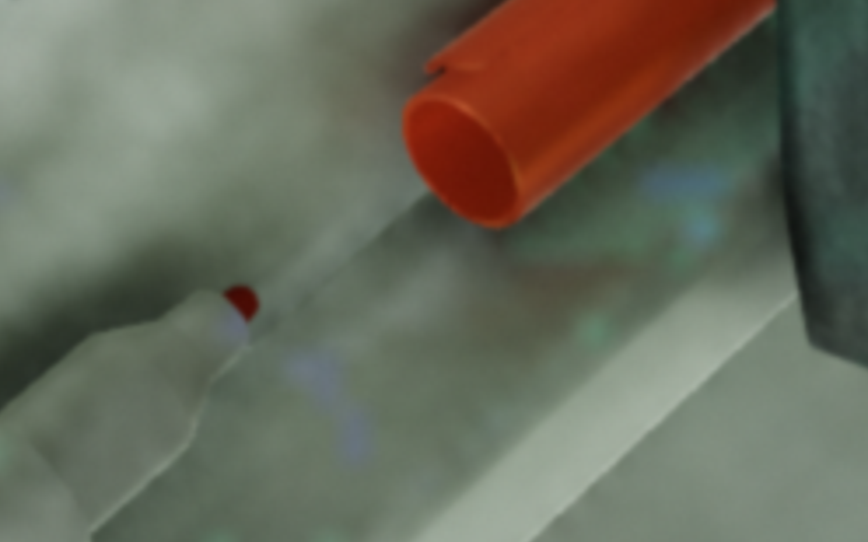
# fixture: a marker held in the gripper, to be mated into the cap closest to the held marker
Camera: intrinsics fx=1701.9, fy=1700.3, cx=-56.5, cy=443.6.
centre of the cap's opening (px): (461, 161)
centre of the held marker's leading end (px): (251, 293)
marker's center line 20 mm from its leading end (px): (106, 418)
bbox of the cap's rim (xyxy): [408, 100, 516, 220]
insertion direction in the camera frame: [0.78, -0.59, 0.21]
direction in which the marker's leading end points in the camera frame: [0.73, -0.61, 0.31]
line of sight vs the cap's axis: 59 degrees
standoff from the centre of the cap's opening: 25.0 mm
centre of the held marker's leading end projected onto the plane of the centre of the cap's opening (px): (436, 150)
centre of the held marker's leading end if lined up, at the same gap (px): (274, 307)
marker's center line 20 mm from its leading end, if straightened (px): (94, 415)
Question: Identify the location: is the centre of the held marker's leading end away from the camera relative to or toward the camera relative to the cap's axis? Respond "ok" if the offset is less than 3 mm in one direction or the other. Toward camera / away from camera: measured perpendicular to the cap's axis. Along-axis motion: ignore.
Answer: ok
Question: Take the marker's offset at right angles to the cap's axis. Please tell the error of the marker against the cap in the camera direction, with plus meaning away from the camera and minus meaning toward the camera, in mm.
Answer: +2.2 mm
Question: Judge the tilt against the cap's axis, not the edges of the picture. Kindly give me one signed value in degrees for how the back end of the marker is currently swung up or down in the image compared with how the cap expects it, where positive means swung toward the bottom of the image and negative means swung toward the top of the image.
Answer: +3°
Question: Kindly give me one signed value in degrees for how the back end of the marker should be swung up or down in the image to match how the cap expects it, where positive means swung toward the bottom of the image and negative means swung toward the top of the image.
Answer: -3°
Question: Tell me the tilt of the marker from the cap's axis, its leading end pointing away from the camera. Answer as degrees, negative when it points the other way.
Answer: 6
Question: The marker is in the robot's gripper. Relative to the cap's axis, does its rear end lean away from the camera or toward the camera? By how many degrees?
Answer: toward, 6 degrees
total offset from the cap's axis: 3.2 mm
